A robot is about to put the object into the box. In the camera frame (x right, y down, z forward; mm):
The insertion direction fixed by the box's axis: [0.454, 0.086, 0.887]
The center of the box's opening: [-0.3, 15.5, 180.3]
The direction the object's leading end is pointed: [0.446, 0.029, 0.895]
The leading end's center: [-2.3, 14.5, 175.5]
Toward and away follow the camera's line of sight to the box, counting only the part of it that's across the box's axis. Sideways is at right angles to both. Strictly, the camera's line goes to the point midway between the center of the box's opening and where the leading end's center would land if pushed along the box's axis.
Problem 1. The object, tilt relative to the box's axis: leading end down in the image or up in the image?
Up

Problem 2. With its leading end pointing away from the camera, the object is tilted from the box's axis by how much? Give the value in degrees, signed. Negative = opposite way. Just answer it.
1

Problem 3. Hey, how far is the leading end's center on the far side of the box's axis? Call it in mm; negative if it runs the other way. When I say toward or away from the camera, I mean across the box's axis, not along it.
0
